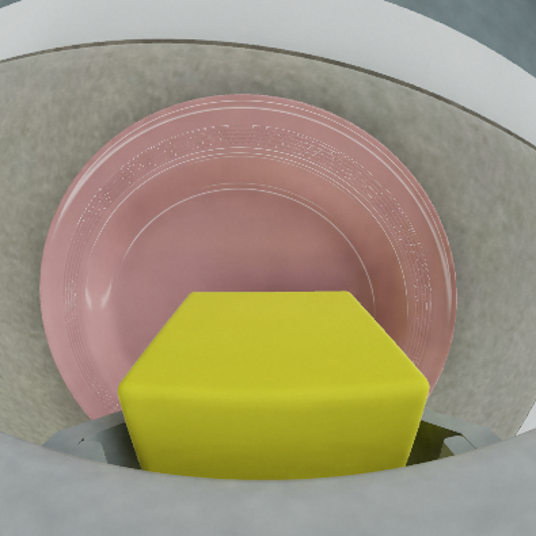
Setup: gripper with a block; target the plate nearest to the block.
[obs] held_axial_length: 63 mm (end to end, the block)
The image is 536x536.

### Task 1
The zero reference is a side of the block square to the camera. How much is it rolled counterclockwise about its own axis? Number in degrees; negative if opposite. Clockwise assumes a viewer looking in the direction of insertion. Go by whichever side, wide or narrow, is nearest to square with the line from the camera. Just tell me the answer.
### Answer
-1

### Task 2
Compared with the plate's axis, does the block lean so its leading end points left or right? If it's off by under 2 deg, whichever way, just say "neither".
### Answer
neither

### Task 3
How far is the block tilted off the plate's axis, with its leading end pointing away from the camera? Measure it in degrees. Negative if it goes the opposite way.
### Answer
1
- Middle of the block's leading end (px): [270, 364]
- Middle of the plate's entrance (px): [235, 344]
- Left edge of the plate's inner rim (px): [44, 311]
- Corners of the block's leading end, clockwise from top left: [189, 290], [350, 290], [336, 419], [203, 421]
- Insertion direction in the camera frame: [-0.01, -0.24, 0.97]
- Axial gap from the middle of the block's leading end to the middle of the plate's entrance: 9 mm
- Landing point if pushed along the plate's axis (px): [270, 353]
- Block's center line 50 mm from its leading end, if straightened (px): [271, 460]
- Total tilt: 1 deg
